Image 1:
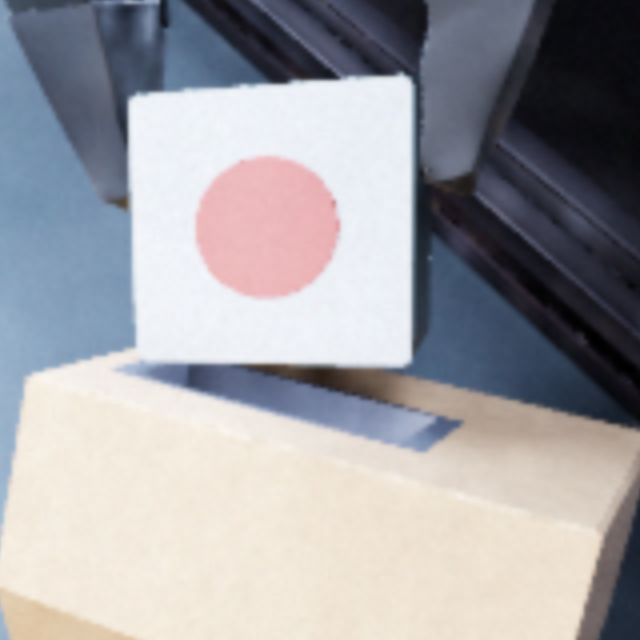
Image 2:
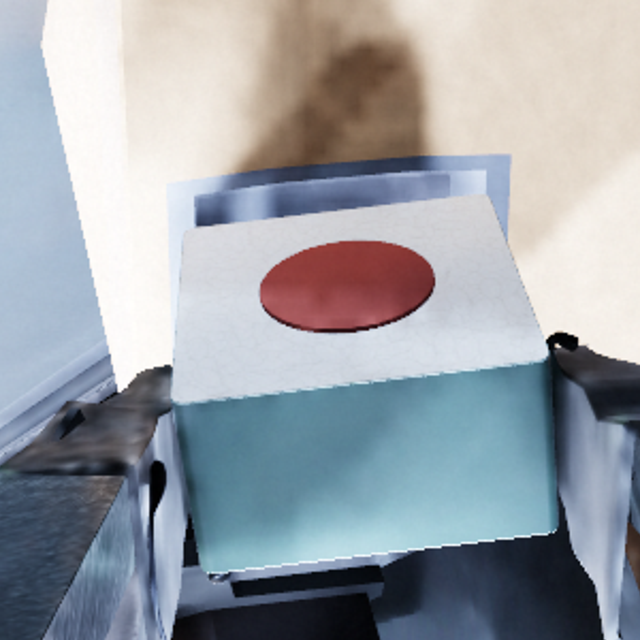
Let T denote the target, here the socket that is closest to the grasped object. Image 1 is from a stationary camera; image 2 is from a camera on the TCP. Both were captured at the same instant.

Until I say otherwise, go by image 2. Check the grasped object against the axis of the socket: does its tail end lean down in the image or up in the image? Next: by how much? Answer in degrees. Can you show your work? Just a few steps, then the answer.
Leading end at (344, 285)
30 mm back along its center line: (363, 435)
If it were straight, that would be at (422, 409)
The difference has a component of 22.3 px down in the image
At about 8.92 px/mm, that's 22.3 / 8.92 = 2.5 mm
Its tail end leans asin(2.5 / 30) = 5° that way, so its leading end points up in the image
Answer: 5 deg down
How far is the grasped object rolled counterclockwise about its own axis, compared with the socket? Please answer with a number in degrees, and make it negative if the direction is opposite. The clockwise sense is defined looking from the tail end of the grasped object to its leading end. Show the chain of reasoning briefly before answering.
Across its leading end, its midline runs from (195, 303) to (493, 267)
Matched to the socket, that would run from (194, 287) to (493, 283)
So it's rolled about 7° counterclockwise
Answer: 7
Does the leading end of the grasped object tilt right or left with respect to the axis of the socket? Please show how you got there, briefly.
Leading end at (344, 285)
30 mm back along its center line: (363, 435)
If it were straight, that would be at (422, 409)
The difference has a component of 56.9 px left
At about 9.76 px/mm, that's 56.9 / 9.76 = 5.8 mm
Its tail end leans asin(5.8 / 30) = 11° that way, so its leading end points right
Answer: right
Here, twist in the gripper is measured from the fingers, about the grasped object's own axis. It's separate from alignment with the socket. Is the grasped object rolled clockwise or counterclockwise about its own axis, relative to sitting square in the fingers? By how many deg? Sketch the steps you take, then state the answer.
Across its leading end, its midline runs from (195, 303) to (493, 267)
Square in the fingers, that would run from (194, 292) to (494, 278)
So it's rolled about 5° counterclockwise
Answer: 5 deg counterclockwise
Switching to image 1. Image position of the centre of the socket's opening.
(286, 395)
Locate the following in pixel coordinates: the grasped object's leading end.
(283, 349)
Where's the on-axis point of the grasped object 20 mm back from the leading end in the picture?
(280, 203)
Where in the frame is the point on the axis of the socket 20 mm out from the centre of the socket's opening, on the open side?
(315, 253)
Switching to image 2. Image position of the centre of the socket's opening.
(343, 261)
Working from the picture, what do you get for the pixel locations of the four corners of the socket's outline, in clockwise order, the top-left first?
(193, 190), (486, 165), (480, 326), (198, 358)
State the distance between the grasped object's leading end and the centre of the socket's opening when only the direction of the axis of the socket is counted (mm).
6.3
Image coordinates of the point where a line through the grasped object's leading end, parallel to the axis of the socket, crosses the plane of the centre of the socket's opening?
(331, 264)
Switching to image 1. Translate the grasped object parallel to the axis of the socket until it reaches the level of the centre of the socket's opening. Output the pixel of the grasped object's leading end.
(274, 393)
